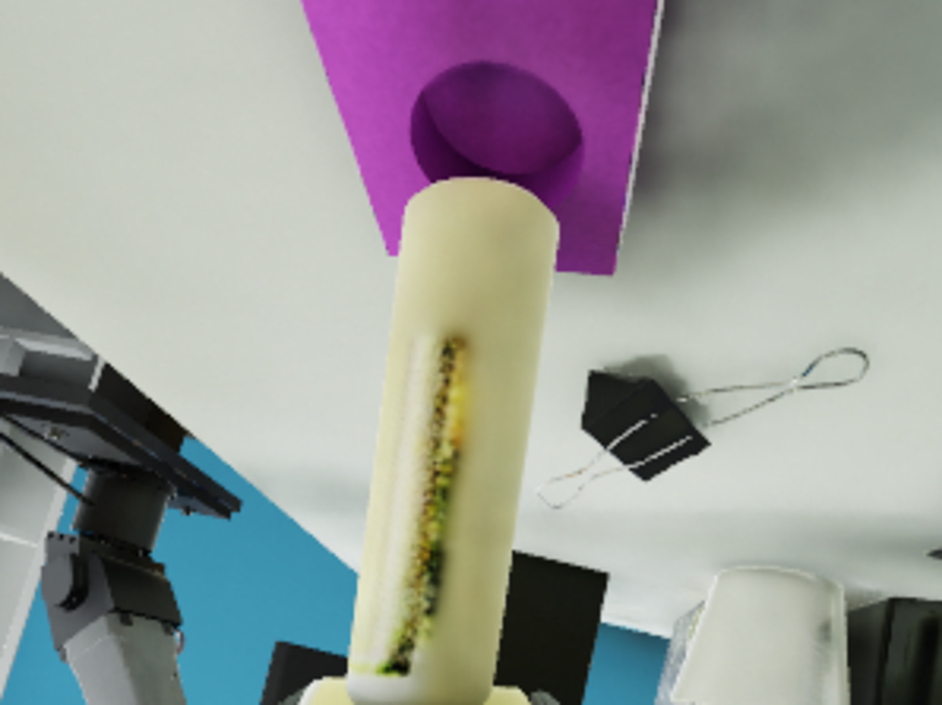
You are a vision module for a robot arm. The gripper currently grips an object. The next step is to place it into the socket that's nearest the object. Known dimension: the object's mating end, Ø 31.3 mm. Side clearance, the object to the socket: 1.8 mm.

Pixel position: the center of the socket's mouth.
(495, 151)

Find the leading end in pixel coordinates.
(479, 214)

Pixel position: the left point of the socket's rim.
(409, 123)

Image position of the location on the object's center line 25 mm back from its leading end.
(467, 343)

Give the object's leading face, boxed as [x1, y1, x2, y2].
[407, 171, 552, 248]

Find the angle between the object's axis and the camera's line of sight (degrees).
64°

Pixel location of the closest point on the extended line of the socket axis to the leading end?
(481, 204)

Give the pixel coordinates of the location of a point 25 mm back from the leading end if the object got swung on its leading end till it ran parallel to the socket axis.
(450, 328)

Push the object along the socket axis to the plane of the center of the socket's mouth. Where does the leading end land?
(492, 162)

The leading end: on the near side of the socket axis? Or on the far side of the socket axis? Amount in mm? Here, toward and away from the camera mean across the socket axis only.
far side, 2.7 mm

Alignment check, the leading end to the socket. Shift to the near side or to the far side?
near side

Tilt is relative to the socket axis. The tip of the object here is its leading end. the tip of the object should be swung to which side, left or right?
right

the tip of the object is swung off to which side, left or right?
left

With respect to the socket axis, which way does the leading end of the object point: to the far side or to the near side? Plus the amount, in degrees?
near side, 12°

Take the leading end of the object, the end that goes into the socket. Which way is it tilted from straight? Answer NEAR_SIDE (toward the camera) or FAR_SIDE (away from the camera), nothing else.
NEAR_SIDE
